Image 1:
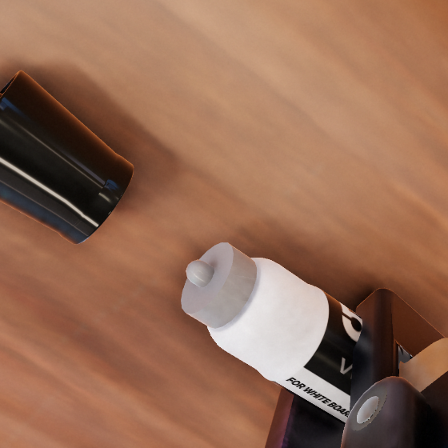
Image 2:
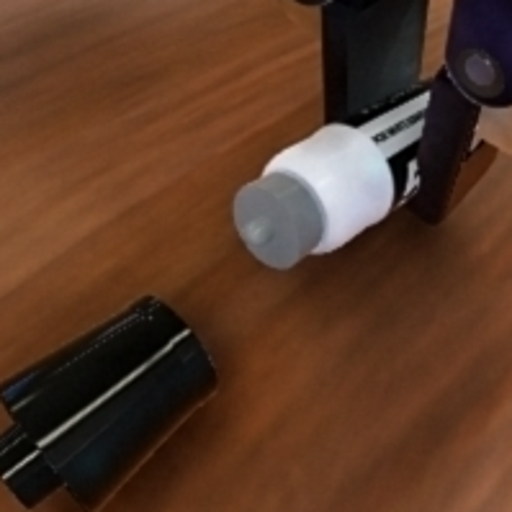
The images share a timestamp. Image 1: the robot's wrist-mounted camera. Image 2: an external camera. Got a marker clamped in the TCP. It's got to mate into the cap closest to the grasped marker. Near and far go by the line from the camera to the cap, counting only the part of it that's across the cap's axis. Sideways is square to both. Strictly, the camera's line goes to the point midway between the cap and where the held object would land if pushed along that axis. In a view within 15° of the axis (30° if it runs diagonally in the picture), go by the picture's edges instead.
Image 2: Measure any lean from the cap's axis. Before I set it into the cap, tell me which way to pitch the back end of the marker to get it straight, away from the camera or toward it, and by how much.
Toward the camera by 3.9°
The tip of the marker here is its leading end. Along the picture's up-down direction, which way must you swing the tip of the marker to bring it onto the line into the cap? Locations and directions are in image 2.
Downward
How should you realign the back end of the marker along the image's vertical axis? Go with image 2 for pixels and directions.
Tilt it up
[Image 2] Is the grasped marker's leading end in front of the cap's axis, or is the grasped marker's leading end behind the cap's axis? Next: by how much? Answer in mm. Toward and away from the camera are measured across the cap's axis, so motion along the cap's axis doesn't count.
In front, 4 mm
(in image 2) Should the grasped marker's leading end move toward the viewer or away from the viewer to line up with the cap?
Away
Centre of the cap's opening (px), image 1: [103, 204]
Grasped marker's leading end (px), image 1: [188, 265]
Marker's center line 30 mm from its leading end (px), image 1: [320, 350]
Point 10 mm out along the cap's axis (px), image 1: [152, 239]
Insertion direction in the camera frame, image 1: [-0.73, -0.60, -0.33]
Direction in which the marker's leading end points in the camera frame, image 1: [-0.73, -0.56, -0.40]
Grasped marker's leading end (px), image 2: [246, 240]
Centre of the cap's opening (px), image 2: [177, 344]
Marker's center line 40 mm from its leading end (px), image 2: [404, 141]
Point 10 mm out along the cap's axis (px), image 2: [232, 302]
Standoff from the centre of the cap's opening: 15 mm
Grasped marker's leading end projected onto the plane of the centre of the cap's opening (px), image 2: [158, 302]
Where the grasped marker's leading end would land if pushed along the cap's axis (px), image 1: [111, 210]
